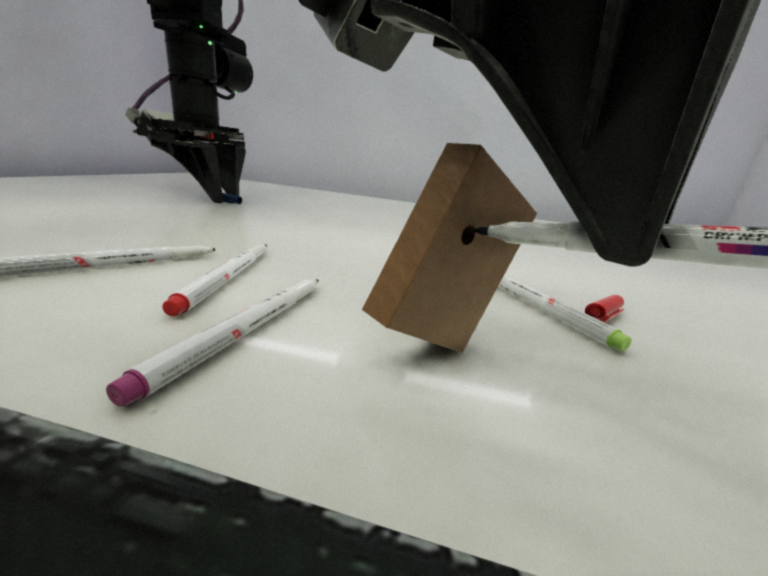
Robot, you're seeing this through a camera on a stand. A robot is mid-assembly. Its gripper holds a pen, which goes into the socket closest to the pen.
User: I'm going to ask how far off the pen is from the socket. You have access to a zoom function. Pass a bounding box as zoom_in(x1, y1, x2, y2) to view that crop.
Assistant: zoom_in(440, 170, 560, 290)
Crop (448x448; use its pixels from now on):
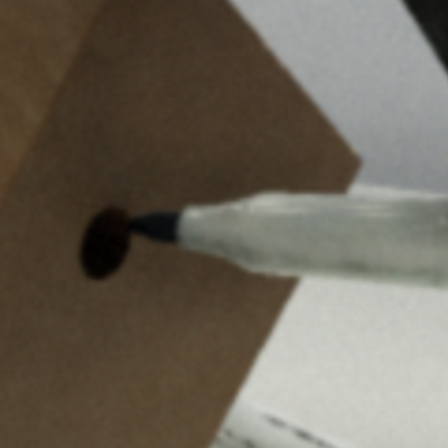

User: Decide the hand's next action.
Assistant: Swing the pen's rear end 11 degrees down in the image and 9 degrees closer to the camera, pivoting on its leading end. Move the pen 2.7 mm down in the image and 1.0 mm closer to the camera. Then guide it straight in.

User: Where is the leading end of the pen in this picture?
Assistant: (127, 224)

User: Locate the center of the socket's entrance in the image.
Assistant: (106, 243)

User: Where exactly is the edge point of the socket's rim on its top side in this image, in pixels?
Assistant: (118, 206)

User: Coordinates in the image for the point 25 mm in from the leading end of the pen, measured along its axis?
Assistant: (361, 239)

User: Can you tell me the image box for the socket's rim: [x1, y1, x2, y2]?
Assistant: [79, 206, 131, 280]

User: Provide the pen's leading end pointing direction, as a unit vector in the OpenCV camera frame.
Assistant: [-0.74, -0.17, 0.66]

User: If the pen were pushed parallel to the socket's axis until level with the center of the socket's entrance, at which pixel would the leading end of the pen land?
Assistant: (119, 222)

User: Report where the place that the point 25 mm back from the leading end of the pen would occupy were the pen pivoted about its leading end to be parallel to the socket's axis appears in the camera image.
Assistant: (330, 283)
